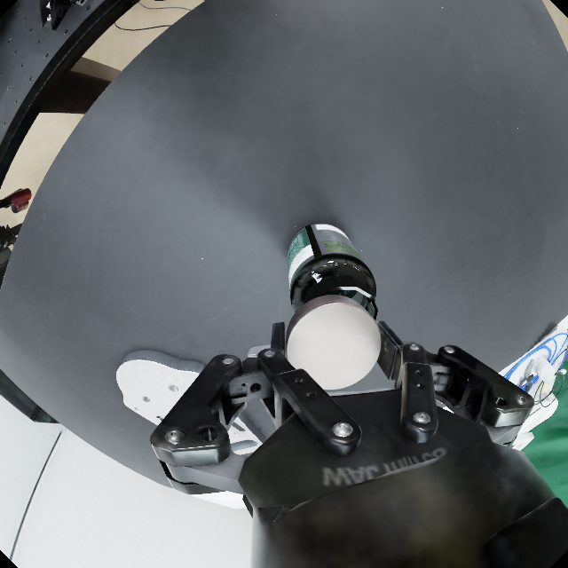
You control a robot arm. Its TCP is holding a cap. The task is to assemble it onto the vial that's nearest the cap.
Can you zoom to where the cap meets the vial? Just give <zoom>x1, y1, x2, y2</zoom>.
<zoom>270, 270, 430, 430</zoom>
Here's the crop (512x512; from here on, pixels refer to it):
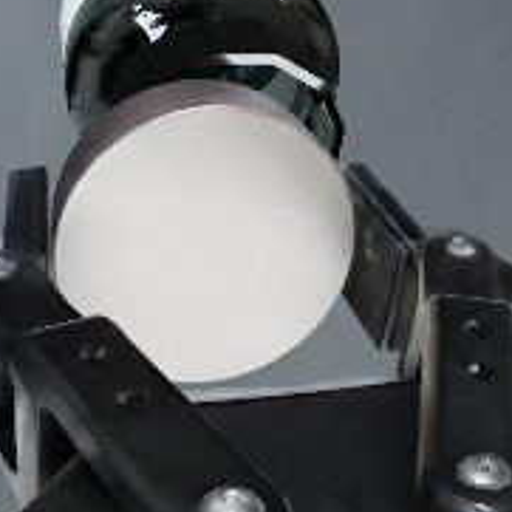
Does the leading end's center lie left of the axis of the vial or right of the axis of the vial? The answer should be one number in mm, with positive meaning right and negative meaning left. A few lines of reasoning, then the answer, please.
Leading end at (192, 214), vial at (230, 157)
Gap along the axis ≈ 9.9 mm
Pushed straight on, it lands at (185, 183)
Its miss has a component of 50.6 px left
Scale that way ≈ 4.98 px/mm
Offset = 50.6 / 4.98 = 10.2 mm
So: -10.2
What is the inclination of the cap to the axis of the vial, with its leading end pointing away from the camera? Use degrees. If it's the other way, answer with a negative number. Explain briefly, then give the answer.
If it were straight, the cap would be seen about 41° from end-on
It's seen about 26° from end-on
Its back end leans 41 - 26 = 15° towards the camera, so its leading end points away from the camera
So: +15
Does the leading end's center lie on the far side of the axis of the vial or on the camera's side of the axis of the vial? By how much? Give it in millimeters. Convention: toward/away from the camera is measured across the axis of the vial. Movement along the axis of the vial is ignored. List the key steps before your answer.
Leading end at (192, 214), vial at (230, 157)
Gap along the axis ≈ 9.9 mm
Pushed straight on, it lands at (185, 183)
Its miss has a component of 12.5 px away from the camera
Scale that way ≈ 3.87 px/mm
Offset = 12.5 / 3.87 = 3.2 mm
So: 3.2 mm to the far side
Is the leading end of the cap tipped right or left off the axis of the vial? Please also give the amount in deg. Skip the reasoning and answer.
5° left
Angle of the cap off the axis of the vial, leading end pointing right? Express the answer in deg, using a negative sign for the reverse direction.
-5
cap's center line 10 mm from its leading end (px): (201, 236)
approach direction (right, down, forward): [-0.02, -0.48, 0.88]
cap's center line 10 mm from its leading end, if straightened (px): (200, 249)
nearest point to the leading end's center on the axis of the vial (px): (240, 187)
